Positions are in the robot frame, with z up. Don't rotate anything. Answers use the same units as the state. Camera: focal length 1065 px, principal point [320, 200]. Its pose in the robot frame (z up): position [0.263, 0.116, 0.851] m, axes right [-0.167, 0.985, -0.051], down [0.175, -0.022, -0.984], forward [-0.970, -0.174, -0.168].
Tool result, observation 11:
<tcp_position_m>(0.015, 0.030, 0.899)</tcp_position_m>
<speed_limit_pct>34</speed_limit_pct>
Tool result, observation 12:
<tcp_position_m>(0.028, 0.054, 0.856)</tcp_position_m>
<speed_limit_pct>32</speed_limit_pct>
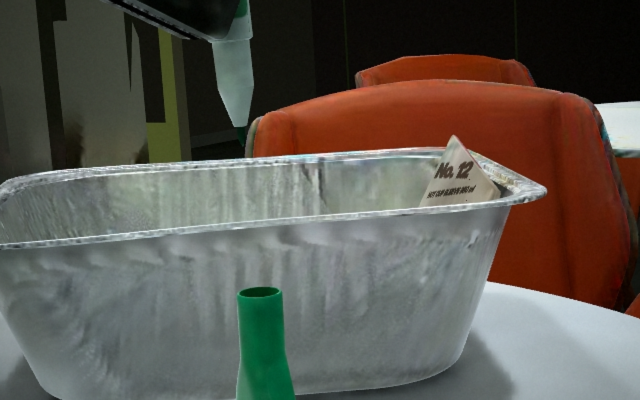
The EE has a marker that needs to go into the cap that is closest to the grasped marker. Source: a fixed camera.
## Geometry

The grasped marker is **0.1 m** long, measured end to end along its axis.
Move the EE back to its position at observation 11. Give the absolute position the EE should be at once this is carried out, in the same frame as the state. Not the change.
(0.015, 0.030, 0.899)
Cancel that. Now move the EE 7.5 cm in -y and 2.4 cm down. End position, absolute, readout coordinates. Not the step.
(0.028, -0.021, 0.832)
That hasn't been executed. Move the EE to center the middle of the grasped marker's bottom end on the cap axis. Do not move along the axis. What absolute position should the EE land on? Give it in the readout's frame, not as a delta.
(0.030, 0.056, 0.856)
